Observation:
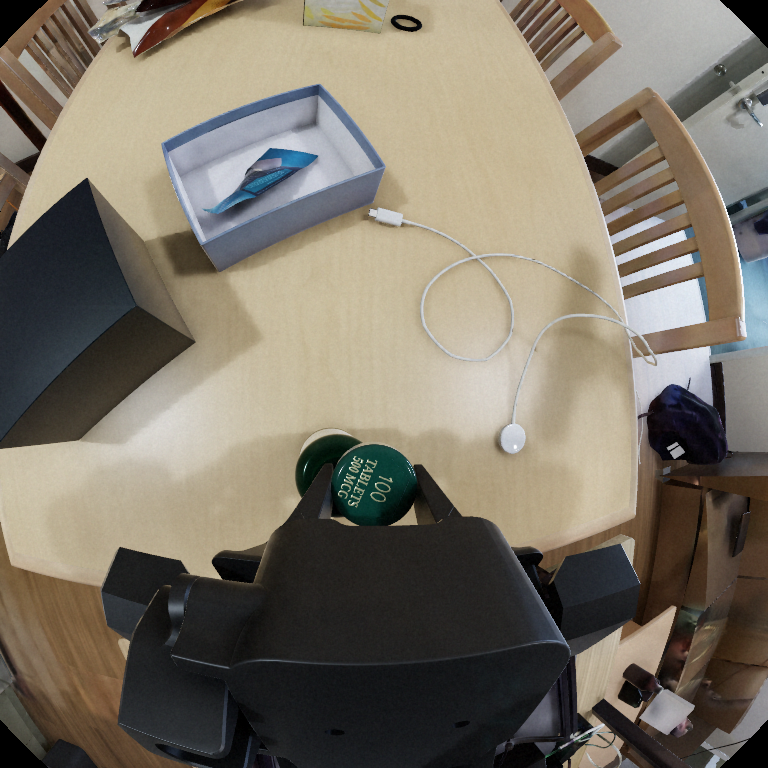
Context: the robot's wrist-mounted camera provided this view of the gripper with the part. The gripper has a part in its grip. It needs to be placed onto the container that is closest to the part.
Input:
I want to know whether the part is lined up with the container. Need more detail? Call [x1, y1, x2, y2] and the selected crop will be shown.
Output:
[230, 380, 430, 580]
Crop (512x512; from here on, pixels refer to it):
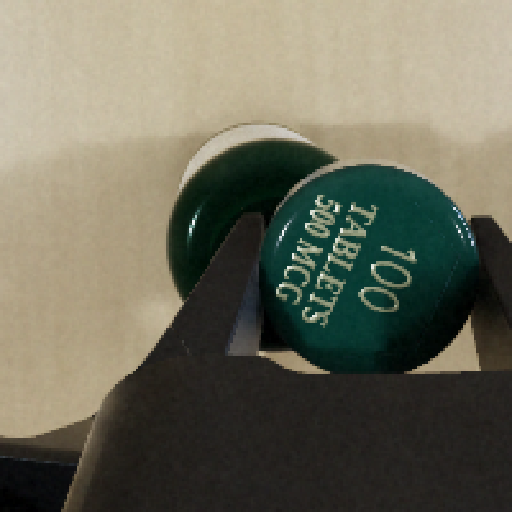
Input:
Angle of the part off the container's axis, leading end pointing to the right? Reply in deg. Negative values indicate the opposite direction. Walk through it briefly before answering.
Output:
Leading end at (366,256)
10 mm back along its center line: (367,267)
If it were straight, that would be at (375,267)
The difference has a component of 7.3 px to the left
At about 5.33 px/mm, that's 7.3 / 5.33 = 1.4 mm
Its back end leans asin(1.4 / 10) = 8° that way, so its leading end points to the right
So: 8
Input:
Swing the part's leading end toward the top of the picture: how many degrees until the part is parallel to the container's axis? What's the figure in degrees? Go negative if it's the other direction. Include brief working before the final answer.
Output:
Leading end at (366,256)
10 mm back along its center line: (367,267)
If it were straight, that would be at (375,267)
The difference has a component of 0.3 px toward the bottom of the picture
At about 5.23 px/mm, that's 0.3 / 5.23 = 0.1 mm
Its back end leans asin(0.1 / 10) = 1° that way, so its leading end points toward the top of the picture
So: -1
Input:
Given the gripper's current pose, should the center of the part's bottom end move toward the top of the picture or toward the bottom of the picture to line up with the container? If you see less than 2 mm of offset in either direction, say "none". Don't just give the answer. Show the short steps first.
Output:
Leading end at (366,256), container at (285,271)
Gap along the axis ≈ 6.4 mm
Pushed straight on, it lands at (360,250)
Its miss has a component of 19.0 px toward the top of the picture
Scale that way ≈ 4.8 px/mm
Offset = 19.0 / 4.8 = 4.0 mm
So: Down
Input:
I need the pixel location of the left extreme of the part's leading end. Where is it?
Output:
(265,256)
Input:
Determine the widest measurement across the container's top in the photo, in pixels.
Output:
154 px
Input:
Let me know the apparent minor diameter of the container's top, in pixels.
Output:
148 px
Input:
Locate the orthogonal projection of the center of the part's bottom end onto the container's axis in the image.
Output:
(288,278)
